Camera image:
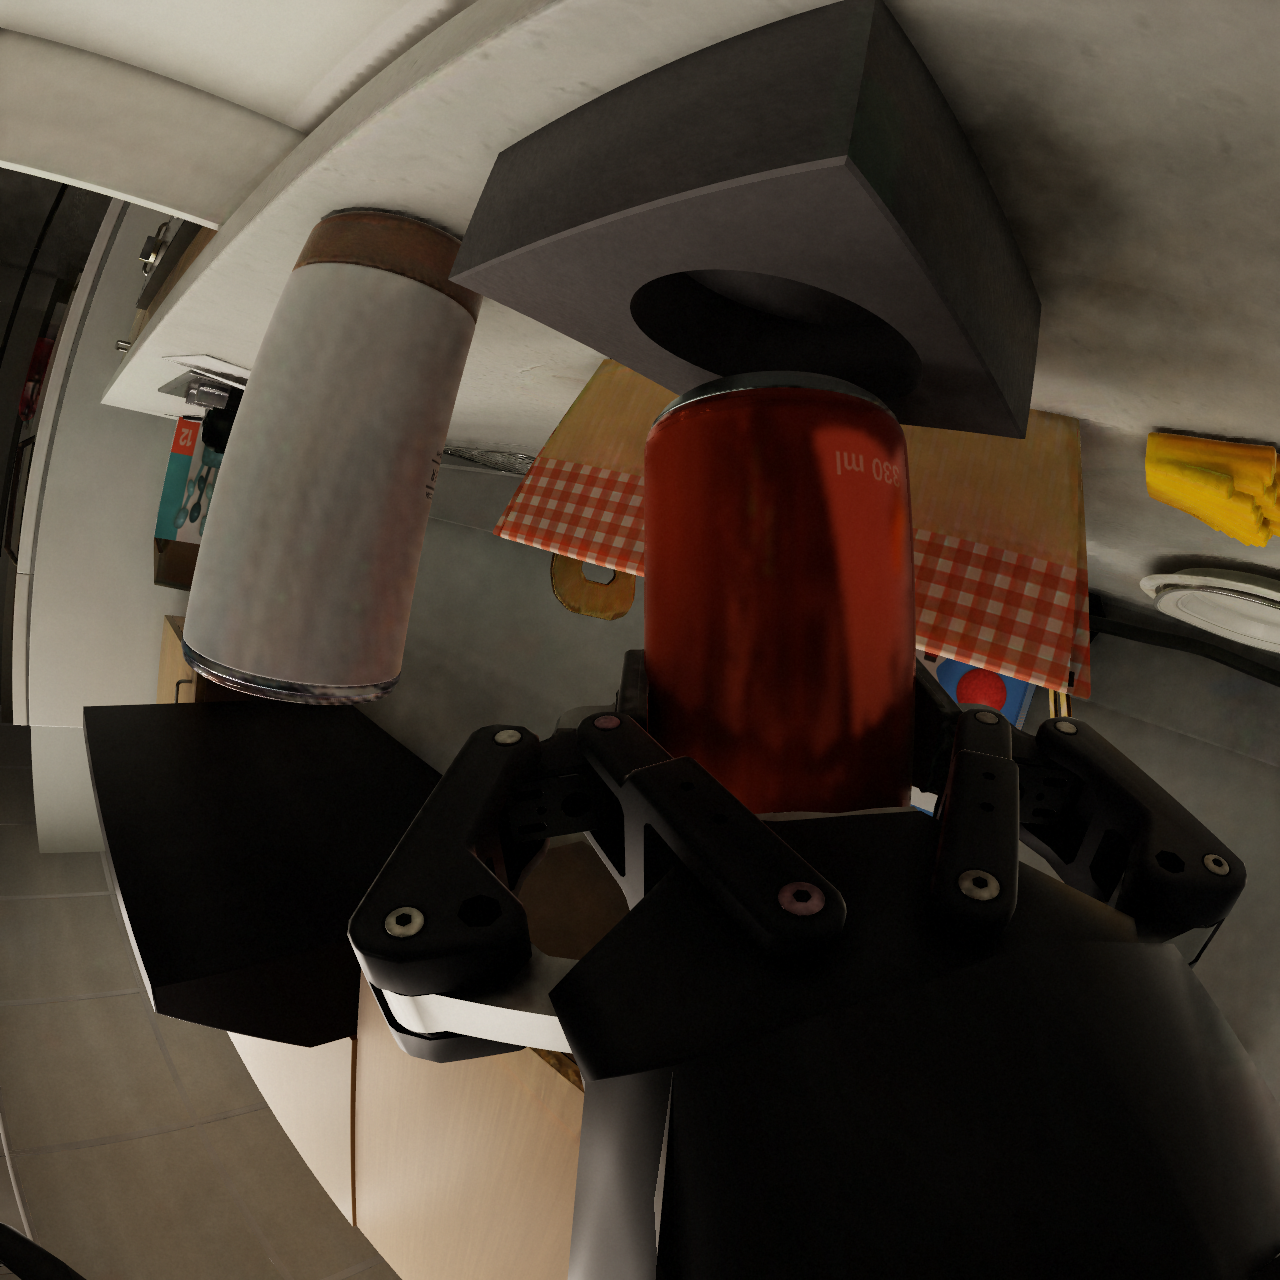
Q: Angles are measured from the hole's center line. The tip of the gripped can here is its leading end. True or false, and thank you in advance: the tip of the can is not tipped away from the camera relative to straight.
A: False
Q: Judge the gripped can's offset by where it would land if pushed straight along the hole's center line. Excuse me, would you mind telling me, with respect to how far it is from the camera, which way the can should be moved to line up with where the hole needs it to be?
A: Nearer the camera
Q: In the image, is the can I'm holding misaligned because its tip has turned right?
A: No
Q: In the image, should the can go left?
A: Yes
